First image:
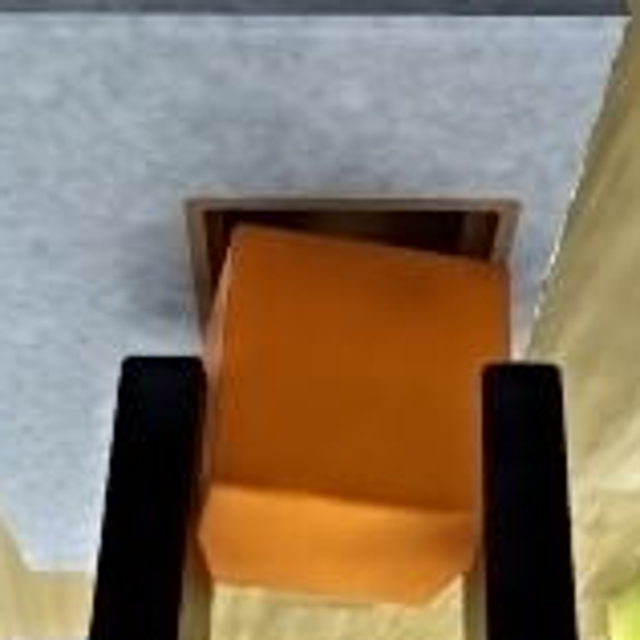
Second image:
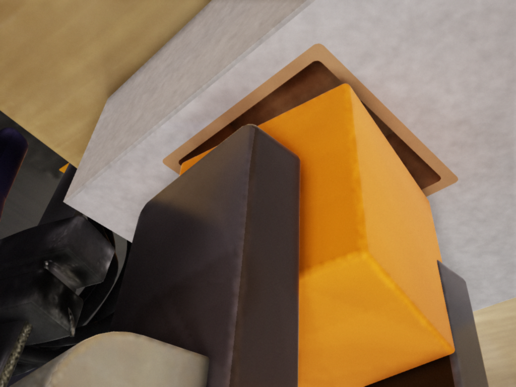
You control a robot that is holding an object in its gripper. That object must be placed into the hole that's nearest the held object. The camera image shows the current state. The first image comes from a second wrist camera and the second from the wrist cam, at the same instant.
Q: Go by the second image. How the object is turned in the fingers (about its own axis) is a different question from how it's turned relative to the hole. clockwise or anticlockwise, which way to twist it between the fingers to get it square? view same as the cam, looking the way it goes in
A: anticlockwise
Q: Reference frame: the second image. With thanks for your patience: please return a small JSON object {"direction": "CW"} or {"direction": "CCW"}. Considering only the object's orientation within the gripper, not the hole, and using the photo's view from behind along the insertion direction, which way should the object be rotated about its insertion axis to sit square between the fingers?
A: {"direction": "CCW"}
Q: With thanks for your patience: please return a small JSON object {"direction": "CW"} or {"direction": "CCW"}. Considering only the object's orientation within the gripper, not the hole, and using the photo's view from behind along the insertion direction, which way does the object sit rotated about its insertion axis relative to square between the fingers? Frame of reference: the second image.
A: {"direction": "CW"}
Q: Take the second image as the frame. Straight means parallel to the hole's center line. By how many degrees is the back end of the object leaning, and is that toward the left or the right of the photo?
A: 4°, toward the right.
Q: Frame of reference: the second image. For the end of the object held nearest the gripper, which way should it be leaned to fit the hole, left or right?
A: left
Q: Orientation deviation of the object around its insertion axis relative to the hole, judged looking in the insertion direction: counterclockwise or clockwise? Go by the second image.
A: clockwise
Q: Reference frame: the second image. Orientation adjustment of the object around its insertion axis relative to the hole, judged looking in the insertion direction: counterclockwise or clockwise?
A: counterclockwise
